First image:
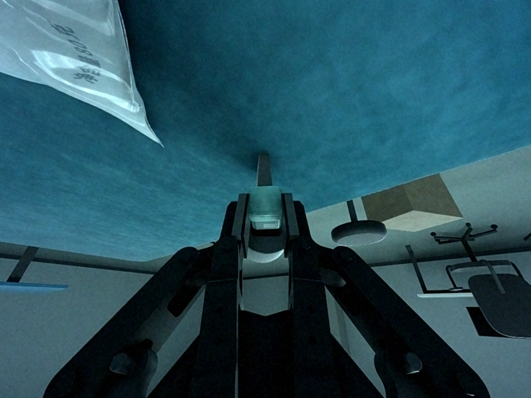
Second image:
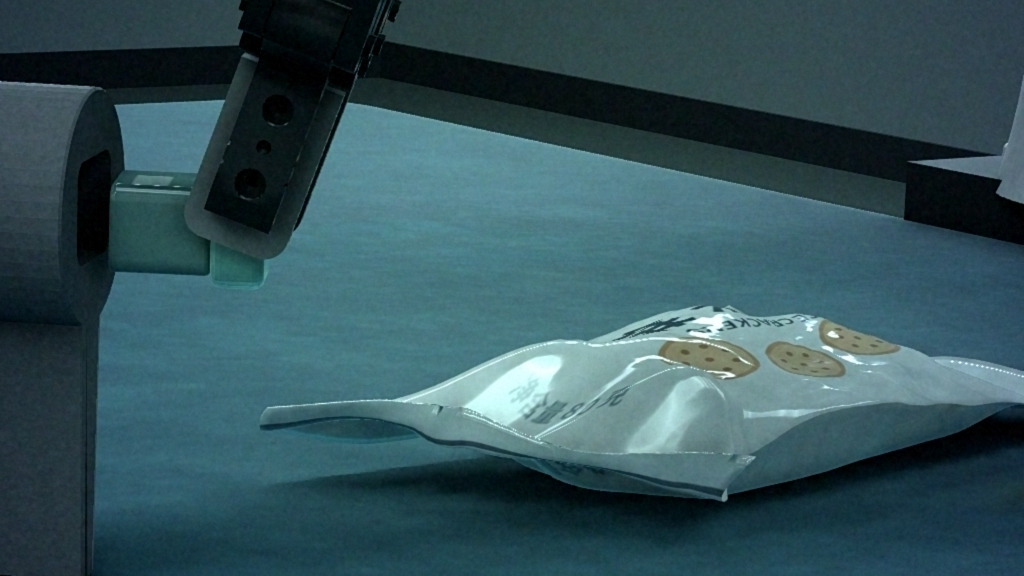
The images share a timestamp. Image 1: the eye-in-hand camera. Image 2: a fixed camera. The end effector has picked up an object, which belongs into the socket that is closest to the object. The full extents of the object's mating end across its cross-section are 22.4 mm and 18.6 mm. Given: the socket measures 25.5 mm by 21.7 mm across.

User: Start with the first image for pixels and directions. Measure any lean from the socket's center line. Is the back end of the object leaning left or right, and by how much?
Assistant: Left, 8°
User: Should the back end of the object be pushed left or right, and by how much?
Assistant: Right, 8°
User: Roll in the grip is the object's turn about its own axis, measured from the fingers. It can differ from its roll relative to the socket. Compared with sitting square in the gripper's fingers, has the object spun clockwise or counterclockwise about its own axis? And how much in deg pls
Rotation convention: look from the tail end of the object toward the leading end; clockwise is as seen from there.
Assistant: counterclockwise, 2°
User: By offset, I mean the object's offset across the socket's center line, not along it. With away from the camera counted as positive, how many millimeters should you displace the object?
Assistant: -2 mm
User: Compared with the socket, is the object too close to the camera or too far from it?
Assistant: Too far
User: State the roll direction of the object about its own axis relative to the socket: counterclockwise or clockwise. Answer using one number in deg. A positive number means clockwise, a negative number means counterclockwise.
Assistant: 0
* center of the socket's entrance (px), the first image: [266, 223]
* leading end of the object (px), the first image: [266, 218]
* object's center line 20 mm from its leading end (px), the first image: [265, 207]
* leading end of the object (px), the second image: [114, 220]
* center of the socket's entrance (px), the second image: [94, 207]
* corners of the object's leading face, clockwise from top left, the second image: [122, 167], [120, 254], [107, 274], [109, 185]
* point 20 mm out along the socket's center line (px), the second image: [188, 213]
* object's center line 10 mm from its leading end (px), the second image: [163, 222]
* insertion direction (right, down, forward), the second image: [-0.99, -0.06, 0.15]
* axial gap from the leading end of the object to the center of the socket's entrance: 4 mm
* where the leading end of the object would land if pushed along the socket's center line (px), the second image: [94, 218]
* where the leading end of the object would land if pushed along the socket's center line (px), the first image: [265, 220]
